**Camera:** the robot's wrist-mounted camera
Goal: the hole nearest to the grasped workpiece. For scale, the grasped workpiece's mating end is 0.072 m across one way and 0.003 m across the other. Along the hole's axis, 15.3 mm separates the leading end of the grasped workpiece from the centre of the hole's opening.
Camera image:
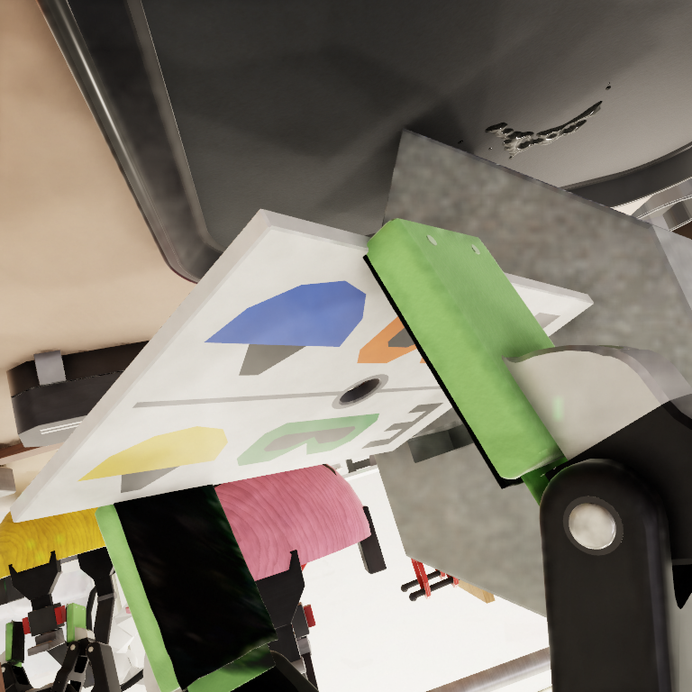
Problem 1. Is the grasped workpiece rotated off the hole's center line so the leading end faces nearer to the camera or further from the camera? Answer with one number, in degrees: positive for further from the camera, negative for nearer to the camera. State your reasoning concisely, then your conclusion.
If it were straight, the grasped workpiece would be seen about 30° from end-on
It's seen about 27° from end-on
Its back end leans 30 - 27 = 3° nearer to the camera, so its leading end points further from the camera
Answer: +3

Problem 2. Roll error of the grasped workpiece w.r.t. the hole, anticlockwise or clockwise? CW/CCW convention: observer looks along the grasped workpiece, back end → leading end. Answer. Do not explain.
Anticlockwise

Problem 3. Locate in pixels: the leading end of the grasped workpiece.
(480, 380)

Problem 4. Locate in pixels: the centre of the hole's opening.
(510, 415)

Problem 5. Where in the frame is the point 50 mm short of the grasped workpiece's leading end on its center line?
(371, 385)

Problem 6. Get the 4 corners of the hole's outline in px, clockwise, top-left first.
(406, 439), (633, 352), (646, 382), (414, 463)

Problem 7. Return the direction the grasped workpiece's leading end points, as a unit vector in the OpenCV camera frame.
[0.62, 0.02, 0.78]

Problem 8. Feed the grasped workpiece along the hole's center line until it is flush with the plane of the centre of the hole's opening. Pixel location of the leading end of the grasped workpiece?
(507, 376)

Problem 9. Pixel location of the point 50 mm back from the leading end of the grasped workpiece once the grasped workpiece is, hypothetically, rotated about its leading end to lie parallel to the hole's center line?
(360, 396)
